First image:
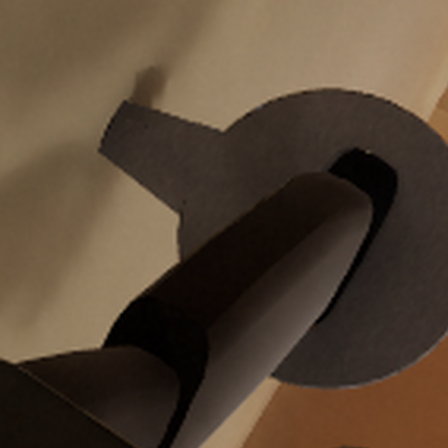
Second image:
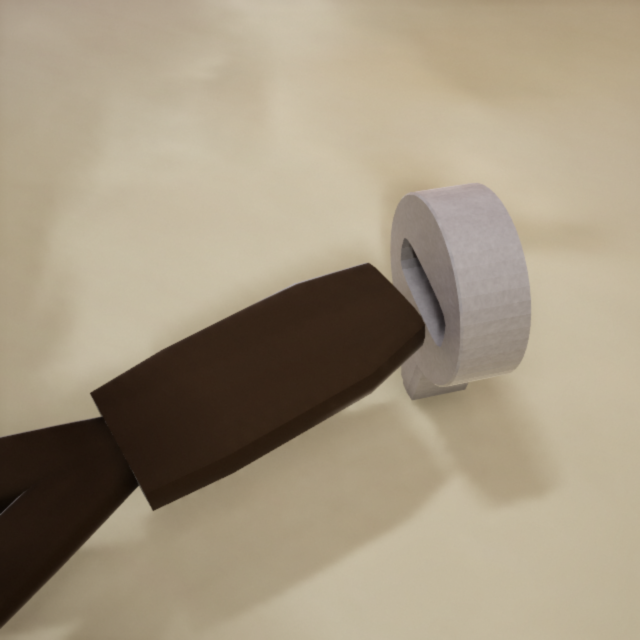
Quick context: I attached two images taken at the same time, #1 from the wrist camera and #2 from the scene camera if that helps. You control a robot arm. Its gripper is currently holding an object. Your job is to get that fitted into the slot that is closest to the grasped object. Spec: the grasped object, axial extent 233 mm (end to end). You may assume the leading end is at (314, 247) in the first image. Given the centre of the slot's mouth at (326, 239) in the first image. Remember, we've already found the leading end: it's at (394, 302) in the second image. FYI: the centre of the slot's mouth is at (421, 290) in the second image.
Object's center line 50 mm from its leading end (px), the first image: (209, 346)
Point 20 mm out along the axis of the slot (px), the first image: (317, 242)
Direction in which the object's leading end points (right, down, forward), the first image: [0.40, -0.30, 0.87]
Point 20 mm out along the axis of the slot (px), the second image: (352, 303)
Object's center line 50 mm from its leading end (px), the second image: (237, 392)
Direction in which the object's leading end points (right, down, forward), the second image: [0.82, -0.46, 0.34]
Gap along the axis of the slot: 8.4 mm
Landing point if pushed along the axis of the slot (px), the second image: (423, 297)
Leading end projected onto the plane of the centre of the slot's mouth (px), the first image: (318, 246)
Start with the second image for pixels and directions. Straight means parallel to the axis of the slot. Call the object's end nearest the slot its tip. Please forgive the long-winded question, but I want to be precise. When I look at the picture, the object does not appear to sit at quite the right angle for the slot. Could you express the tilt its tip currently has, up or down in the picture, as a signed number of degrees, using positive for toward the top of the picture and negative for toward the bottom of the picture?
+17.8°
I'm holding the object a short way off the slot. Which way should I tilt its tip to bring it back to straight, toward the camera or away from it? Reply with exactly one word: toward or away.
toward
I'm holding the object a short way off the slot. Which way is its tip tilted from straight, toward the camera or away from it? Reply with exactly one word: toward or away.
away
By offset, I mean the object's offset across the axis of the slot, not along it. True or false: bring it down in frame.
False
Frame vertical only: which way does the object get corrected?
Toward the top
